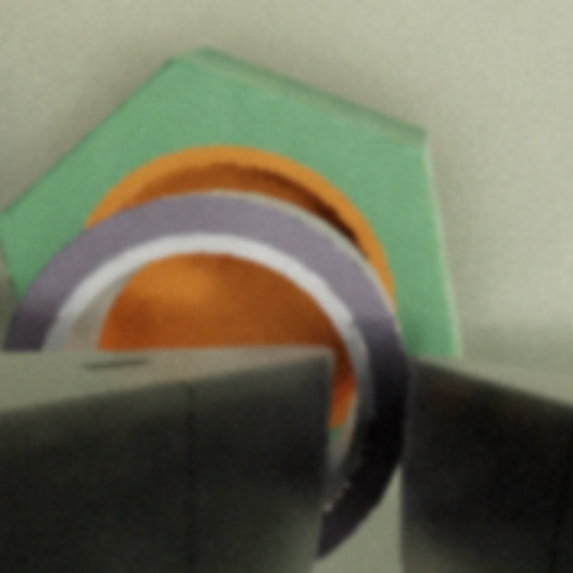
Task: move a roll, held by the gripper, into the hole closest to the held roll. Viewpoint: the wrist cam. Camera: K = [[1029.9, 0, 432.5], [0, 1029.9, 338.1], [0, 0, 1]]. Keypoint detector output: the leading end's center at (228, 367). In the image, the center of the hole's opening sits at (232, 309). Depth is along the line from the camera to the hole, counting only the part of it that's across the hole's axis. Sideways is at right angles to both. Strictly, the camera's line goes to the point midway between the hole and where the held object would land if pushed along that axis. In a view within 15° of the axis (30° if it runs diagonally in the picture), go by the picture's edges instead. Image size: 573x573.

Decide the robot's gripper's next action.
Tilt the roll's rear end 11° farther from the camera, pivoting on its leading end. Move the roll 3.2 mm left and 8.9 mm farther from the camera. Then push it straight in.
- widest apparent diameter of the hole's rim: 296 px
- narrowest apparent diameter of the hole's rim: 271 px
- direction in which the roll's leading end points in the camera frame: [-0.07, -0.17, 0.98]
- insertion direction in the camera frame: [0.02, -0.34, 0.94]
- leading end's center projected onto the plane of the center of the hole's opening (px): (283, 269)
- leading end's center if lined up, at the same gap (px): (161, 418)
